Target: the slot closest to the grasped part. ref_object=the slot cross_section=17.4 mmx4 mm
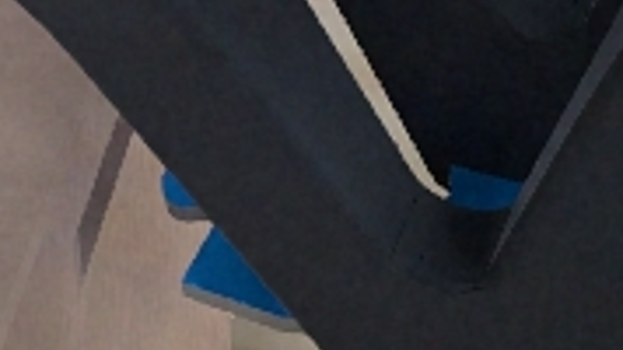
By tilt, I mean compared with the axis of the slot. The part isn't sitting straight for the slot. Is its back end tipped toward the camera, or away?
Toward
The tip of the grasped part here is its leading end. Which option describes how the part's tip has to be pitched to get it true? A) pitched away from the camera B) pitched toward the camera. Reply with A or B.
B
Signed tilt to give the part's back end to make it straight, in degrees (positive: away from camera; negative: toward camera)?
+13°
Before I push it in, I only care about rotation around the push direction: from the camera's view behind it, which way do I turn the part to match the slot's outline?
Clockwise
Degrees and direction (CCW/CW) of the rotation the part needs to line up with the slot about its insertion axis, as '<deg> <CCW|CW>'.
13 CW
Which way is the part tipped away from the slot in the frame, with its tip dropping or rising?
rising
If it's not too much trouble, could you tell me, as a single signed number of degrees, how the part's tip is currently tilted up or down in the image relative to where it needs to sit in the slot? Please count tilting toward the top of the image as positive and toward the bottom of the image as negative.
+12°
